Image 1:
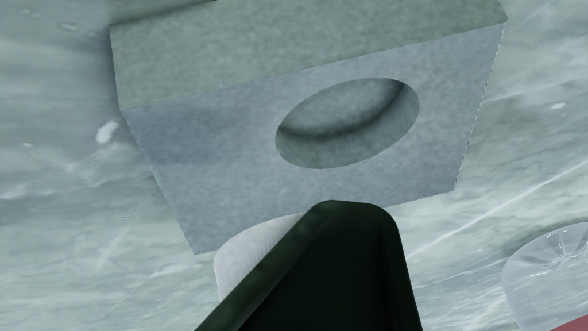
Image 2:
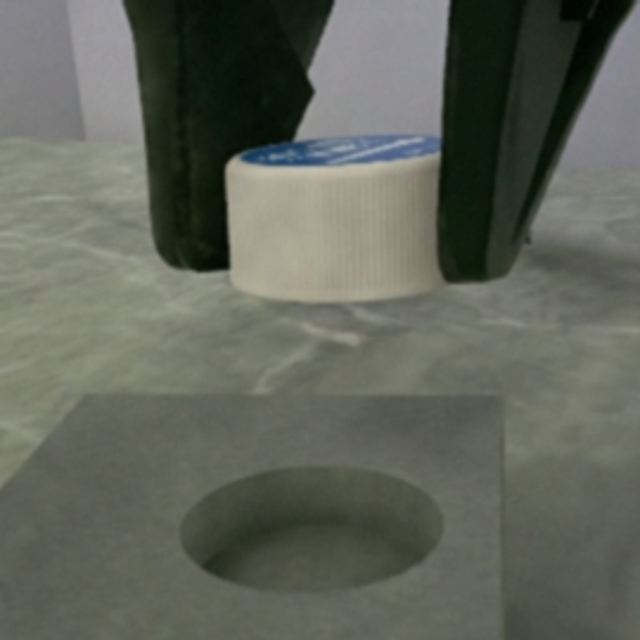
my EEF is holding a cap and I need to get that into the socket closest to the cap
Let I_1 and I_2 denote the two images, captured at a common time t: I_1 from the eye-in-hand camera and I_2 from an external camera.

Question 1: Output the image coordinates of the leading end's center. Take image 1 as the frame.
[295, 250]

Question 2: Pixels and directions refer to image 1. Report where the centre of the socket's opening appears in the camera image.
[347, 127]

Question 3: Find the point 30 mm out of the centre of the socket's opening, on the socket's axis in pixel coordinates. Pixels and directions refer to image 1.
[393, 256]

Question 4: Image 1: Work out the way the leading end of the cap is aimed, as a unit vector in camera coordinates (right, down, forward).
[-0.19, -0.84, 0.51]

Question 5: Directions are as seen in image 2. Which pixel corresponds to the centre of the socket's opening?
[309, 522]

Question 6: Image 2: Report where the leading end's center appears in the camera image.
[351, 271]

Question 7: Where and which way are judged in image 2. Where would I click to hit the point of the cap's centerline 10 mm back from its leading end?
[348, 190]

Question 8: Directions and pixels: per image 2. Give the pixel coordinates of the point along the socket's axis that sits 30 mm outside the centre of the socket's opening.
[295, 279]

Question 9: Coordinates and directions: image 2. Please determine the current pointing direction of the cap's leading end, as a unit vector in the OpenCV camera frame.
[0.08, 0.93, 0.35]

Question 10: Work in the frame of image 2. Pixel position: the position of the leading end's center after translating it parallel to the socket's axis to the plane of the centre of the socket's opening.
[359, 460]

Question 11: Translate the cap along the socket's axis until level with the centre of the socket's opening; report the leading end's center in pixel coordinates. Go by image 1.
[264, 136]

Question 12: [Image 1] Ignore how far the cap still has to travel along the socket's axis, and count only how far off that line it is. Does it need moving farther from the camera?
Yes.

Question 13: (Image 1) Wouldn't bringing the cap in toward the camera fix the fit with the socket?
No

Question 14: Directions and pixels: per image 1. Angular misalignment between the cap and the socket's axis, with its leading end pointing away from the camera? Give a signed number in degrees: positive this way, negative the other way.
0

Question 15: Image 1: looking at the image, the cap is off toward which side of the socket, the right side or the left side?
the left side

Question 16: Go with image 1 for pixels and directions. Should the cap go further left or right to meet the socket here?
right

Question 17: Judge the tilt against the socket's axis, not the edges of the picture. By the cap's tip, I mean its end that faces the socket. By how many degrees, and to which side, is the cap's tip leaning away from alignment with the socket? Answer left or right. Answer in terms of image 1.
2 degrees, right

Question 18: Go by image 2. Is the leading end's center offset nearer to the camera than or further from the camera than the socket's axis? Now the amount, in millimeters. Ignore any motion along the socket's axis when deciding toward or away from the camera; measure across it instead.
17 mm further
